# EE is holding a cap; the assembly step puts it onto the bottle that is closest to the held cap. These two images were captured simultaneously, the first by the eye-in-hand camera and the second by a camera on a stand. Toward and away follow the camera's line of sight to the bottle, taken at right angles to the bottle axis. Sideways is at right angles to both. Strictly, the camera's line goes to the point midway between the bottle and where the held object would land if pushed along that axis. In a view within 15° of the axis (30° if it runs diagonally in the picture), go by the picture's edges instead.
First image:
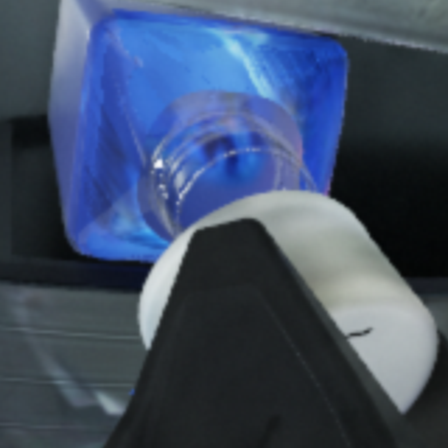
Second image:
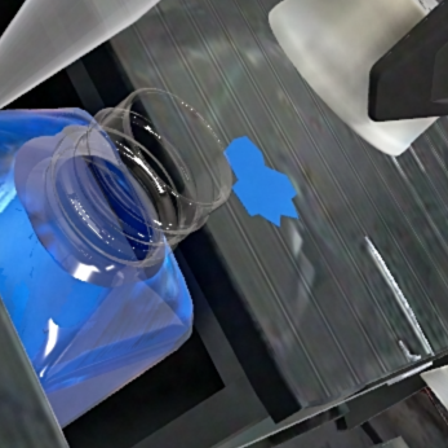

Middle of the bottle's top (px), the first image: (249, 215)
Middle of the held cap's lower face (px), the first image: (257, 291)
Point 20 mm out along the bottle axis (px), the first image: (277, 252)
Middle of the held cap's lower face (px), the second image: (334, 83)
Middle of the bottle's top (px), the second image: (181, 146)
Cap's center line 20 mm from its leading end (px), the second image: (405, 18)
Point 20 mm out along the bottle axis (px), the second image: (238, 99)
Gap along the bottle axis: 0.0448 m
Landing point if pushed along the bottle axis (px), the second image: (196, 192)
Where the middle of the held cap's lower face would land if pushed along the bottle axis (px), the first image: (197, 197)
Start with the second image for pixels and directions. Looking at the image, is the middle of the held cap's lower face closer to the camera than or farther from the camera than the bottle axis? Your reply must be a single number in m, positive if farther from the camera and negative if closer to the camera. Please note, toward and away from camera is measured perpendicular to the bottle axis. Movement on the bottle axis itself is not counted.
-0.0074
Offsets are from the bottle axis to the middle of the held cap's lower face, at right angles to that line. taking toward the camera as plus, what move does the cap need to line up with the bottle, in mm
-7.4 mm
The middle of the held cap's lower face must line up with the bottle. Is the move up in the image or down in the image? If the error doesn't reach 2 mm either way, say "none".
Up
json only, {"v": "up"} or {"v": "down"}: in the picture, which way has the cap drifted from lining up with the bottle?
{"v": "down"}
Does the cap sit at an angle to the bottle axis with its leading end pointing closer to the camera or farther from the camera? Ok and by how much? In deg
Closer, 14°
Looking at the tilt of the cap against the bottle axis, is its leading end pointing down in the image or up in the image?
Down
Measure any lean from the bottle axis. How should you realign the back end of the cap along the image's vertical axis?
Tilt it down
